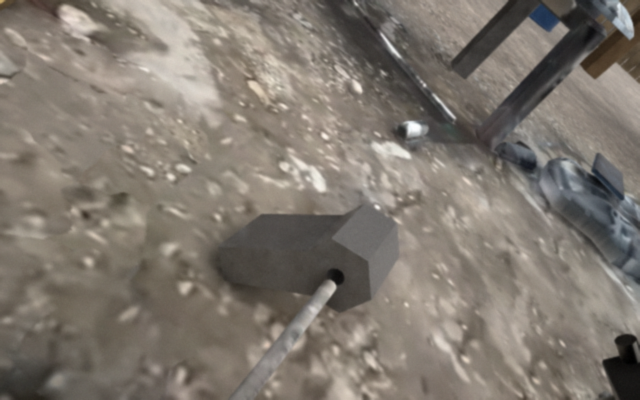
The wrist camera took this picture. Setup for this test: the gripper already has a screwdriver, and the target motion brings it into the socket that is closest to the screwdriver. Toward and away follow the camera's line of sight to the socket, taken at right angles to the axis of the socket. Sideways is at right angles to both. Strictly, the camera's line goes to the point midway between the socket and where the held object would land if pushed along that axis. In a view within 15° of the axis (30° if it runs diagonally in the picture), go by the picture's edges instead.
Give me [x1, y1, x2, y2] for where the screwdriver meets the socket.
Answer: [260, 240, 360, 340]
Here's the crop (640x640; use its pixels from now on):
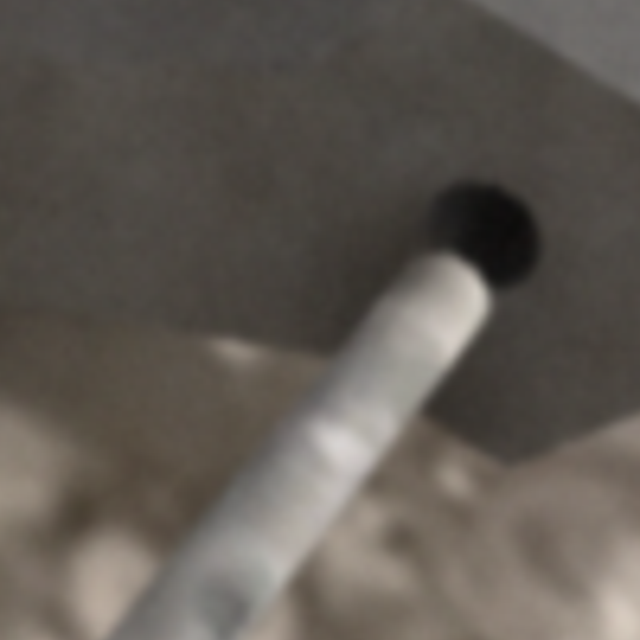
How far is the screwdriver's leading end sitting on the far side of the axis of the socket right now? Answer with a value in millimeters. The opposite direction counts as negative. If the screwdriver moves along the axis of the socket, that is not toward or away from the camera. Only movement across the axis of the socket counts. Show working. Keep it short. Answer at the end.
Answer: Leading end at (445, 294), socket at (482, 235)
Gap along the axis ≈ 3.2 mm
Pushed straight in, it lands at (459, 277)
Its miss has a component of 47.0 px further from the camera
Scale that way ≈ 9.0 px/mm
Offset = 47.0 / 9.0 = 5.2 mm
Answer: 5.2
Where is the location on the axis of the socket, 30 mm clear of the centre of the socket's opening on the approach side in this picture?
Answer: (346, 402)
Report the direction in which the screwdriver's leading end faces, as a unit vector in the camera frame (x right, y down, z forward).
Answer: [0.39, -0.33, 0.86]
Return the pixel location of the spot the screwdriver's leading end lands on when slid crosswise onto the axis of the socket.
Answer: (469, 252)
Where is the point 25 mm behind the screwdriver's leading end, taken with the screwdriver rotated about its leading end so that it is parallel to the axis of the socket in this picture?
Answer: (331, 435)
